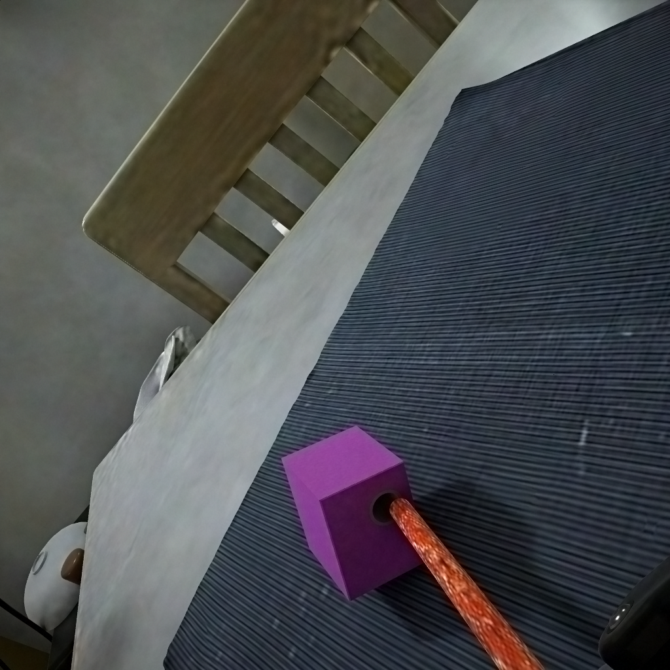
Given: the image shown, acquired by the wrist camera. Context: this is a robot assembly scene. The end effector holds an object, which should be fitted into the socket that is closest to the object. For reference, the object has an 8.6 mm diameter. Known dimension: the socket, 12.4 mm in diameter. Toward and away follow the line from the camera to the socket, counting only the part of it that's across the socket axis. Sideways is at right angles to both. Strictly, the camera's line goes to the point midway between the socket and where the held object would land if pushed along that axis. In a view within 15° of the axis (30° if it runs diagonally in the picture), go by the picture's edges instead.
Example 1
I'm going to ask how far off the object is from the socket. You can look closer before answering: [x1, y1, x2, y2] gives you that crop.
[350, 460, 450, 560]
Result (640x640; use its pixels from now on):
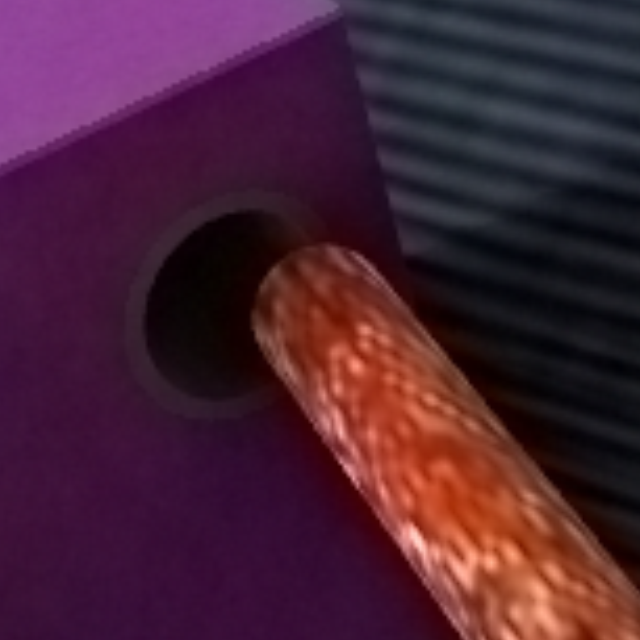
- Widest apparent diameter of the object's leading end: 140 px
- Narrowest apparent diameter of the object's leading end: 131 px
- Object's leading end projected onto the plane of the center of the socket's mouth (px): [305, 298]
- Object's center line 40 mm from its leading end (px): [507, 559]
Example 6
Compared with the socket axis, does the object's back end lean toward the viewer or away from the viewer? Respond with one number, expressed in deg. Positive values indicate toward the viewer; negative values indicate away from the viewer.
15
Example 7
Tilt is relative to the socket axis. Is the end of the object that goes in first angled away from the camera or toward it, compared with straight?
away
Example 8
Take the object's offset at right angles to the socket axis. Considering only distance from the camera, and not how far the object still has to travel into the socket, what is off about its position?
It is too far from the camera
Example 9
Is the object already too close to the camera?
No
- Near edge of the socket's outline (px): [172, 250]
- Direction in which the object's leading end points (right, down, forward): [-0.16, -0.09, 0.98]
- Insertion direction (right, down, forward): [-0.39, -0.20, 0.90]
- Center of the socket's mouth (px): [234, 305]
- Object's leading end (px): [319, 310]
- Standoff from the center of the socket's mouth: 1.8 mm
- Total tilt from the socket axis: 16 degrees
